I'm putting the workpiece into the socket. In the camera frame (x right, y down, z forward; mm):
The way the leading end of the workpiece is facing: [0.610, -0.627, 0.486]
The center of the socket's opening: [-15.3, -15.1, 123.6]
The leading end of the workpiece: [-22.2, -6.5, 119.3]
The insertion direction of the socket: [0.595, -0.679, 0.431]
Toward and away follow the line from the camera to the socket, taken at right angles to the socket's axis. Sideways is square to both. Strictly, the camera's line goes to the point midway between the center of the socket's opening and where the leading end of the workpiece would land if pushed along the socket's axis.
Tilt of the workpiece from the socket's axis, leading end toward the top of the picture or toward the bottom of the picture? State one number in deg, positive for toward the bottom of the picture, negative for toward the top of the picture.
3
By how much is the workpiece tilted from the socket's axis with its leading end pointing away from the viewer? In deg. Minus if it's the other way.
3
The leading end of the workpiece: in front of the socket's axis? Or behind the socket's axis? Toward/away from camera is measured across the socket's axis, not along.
Behind
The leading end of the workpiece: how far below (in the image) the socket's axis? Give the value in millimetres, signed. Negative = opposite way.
0.6
